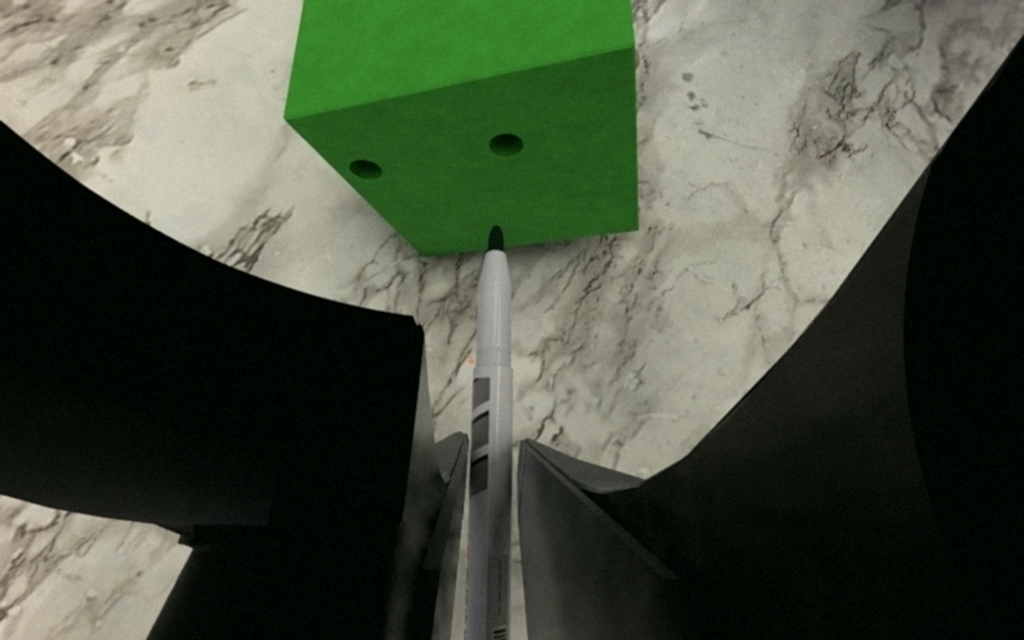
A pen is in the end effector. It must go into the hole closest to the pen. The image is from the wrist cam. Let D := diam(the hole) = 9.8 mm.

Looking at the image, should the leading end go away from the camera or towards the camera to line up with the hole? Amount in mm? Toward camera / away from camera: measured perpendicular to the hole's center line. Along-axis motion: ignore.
4 mm towards

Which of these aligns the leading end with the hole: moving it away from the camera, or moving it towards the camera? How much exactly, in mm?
4 mm towards

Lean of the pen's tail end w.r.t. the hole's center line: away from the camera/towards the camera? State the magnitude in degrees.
2 degrees away

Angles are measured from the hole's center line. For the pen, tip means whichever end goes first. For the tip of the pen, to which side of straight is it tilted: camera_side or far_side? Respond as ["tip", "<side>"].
["tip", "camera_side"]

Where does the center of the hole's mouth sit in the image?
(506, 145)

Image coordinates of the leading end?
(496, 225)

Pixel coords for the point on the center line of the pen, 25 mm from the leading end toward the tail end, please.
(494, 311)

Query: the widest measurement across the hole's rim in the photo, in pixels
34

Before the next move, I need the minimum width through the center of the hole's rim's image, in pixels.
22

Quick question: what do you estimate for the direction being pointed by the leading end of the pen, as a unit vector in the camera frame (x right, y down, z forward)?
[0.01, -0.96, 0.27]

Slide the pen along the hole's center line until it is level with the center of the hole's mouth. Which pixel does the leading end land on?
(496, 154)

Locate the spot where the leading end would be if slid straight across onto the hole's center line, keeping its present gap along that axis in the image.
(506, 217)

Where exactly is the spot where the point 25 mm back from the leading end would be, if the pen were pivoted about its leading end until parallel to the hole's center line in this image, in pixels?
(495, 310)

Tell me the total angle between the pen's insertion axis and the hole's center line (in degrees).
3
